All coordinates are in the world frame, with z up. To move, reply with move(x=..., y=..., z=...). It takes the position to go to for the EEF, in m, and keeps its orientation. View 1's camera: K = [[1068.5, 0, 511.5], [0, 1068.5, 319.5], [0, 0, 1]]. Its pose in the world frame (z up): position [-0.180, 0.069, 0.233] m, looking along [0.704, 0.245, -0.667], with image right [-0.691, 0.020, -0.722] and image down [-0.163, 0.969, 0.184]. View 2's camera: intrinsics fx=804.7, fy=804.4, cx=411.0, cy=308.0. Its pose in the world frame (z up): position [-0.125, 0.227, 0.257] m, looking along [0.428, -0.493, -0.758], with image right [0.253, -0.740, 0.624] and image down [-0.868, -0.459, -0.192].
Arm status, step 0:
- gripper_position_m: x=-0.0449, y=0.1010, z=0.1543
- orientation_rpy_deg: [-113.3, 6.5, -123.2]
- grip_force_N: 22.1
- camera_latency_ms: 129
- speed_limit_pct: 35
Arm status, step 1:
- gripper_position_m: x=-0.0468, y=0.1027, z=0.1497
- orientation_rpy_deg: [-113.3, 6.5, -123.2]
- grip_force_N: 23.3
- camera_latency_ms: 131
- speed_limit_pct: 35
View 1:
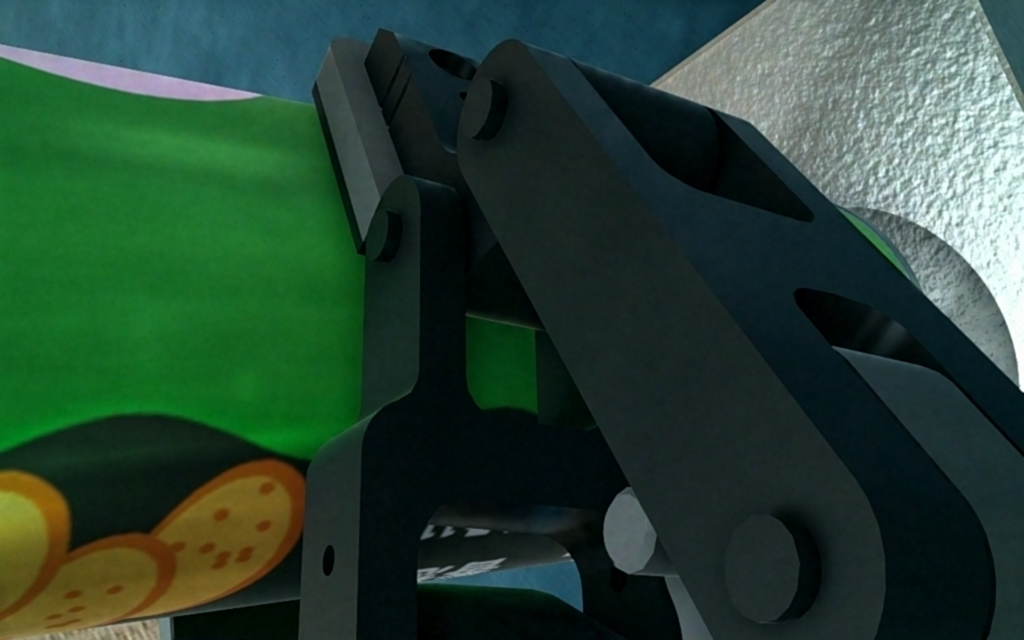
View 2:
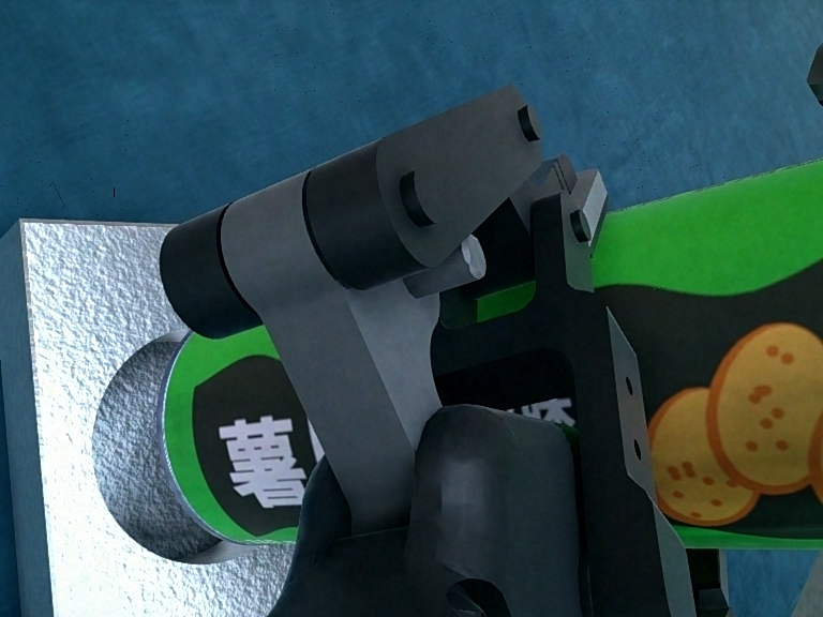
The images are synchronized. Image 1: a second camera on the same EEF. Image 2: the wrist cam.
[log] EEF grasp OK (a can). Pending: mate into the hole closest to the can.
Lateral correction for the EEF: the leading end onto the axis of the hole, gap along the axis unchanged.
move(x=-0.0532, y=0.1067, z=0.1497)
